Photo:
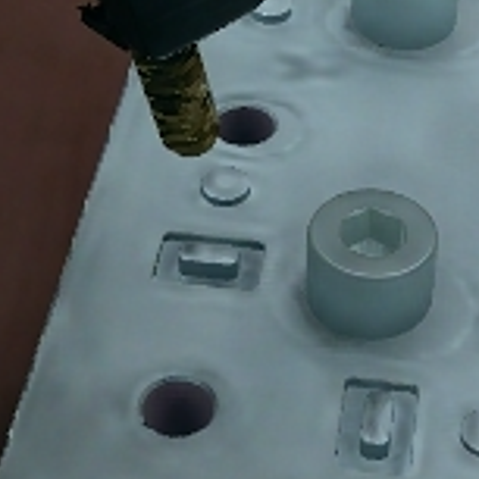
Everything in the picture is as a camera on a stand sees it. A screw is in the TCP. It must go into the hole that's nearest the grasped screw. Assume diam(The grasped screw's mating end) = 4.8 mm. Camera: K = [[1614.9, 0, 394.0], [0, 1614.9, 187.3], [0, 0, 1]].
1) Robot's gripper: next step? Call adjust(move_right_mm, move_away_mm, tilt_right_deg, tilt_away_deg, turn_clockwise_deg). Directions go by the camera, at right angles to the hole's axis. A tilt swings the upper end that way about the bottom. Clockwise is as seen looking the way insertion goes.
adjust(-2.2, -2.5, 10, 10, 0)
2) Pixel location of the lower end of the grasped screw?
(193, 140)
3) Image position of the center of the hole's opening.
(177, 406)
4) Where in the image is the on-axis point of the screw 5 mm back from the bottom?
(180, 101)
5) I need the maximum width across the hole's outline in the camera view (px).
73
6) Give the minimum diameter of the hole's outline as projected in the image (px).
56
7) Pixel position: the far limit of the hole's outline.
(176, 378)
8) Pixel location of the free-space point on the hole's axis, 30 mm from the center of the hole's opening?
(166, 161)
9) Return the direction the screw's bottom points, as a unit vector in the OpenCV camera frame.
[0.10, 0.59, 0.80]
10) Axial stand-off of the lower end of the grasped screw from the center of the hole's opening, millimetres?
29.9 mm
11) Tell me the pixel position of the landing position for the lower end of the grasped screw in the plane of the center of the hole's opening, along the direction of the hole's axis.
(201, 383)
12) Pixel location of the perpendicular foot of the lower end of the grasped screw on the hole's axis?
(166, 162)
